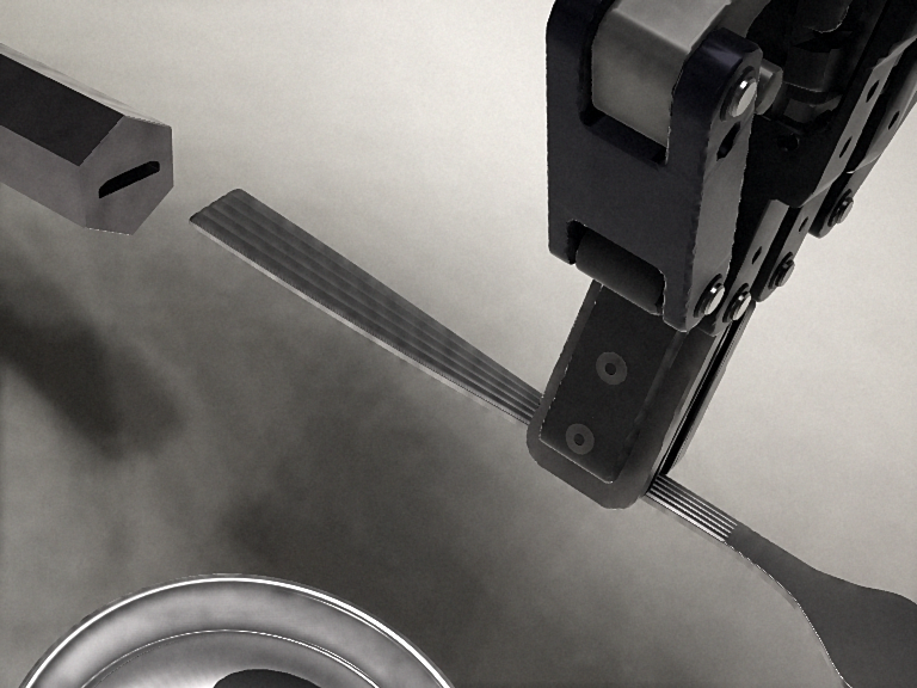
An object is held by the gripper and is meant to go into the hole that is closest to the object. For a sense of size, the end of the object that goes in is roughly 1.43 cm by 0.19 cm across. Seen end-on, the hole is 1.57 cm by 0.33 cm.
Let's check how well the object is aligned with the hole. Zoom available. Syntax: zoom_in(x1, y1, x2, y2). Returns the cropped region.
zoom_in(30, 0, 510, 480)
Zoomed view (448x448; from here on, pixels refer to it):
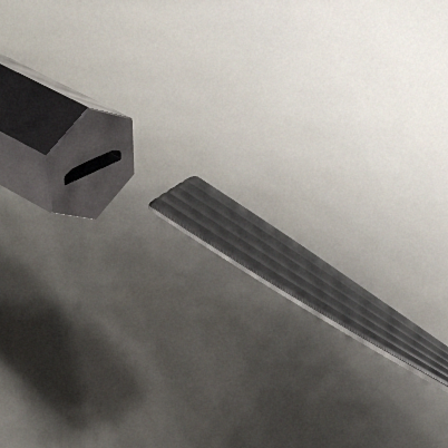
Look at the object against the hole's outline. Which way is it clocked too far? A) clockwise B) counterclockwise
B
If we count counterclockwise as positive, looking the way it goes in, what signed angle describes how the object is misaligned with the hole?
3°
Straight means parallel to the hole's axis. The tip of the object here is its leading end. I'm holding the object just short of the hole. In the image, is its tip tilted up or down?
Up
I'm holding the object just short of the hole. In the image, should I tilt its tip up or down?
Down
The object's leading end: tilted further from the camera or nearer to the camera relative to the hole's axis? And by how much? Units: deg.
nearer, 10°
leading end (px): [170, 189]
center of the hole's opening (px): [92, 165]
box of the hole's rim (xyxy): [64, 150, 121, 183]
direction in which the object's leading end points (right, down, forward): [-0.79, -0.52, 0.32]
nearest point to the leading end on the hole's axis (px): [164, 203]
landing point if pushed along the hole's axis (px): [97, 152]
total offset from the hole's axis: 2.9 mm
